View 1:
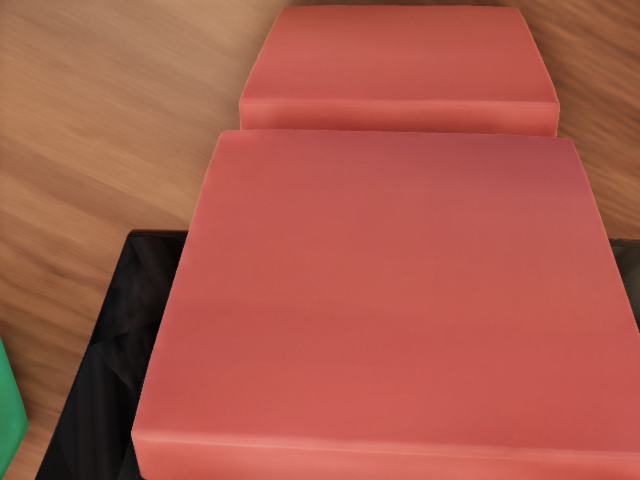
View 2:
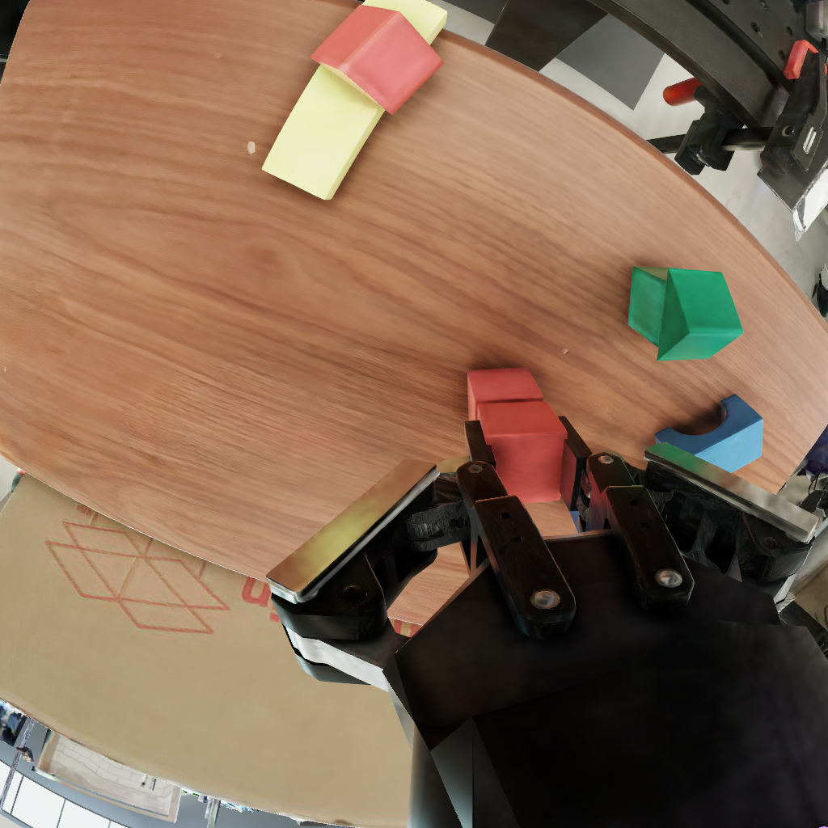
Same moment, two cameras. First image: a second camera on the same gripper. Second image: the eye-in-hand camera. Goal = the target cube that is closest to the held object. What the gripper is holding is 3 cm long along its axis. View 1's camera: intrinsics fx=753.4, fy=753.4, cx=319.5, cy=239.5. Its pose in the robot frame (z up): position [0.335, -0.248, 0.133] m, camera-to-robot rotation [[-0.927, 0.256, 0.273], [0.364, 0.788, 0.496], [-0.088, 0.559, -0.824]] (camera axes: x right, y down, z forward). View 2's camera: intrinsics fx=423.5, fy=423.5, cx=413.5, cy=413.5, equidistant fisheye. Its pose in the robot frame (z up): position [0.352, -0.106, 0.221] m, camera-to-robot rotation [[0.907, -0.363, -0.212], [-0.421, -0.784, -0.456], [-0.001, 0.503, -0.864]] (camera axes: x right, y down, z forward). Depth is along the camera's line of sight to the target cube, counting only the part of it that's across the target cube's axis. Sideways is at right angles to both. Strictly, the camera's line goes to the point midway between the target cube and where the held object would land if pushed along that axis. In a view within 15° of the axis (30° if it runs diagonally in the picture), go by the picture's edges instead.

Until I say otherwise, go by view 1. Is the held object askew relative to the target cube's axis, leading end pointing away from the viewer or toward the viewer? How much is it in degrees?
toward, 8.2 degrees
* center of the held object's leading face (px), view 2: (511, 433)
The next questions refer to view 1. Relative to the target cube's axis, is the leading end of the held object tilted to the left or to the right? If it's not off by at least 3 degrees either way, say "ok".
ok
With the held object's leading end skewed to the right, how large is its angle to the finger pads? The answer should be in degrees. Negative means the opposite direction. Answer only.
-0.1
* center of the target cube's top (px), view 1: (391, 241)
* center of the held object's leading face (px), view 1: (386, 255)
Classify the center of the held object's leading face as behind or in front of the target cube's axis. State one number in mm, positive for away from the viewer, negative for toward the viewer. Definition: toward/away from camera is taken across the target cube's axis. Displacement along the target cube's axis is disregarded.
-0.3
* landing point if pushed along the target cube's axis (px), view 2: (510, 430)
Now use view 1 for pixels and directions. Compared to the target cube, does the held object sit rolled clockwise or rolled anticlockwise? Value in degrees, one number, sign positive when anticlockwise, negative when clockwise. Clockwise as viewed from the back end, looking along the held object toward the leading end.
-1.1
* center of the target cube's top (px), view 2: (509, 429)
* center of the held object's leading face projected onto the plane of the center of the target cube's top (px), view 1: (386, 238)
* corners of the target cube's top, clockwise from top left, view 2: (475, 401), (544, 396), (539, 455), (475, 460)
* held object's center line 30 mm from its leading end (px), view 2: (526, 469)
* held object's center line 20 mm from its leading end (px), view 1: (386, 439)
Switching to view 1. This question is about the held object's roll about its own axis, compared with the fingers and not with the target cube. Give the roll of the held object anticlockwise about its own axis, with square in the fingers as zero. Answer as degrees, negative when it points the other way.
-0.5
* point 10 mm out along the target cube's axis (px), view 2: (513, 442)
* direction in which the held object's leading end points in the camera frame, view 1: [0.06, -0.67, 0.74]
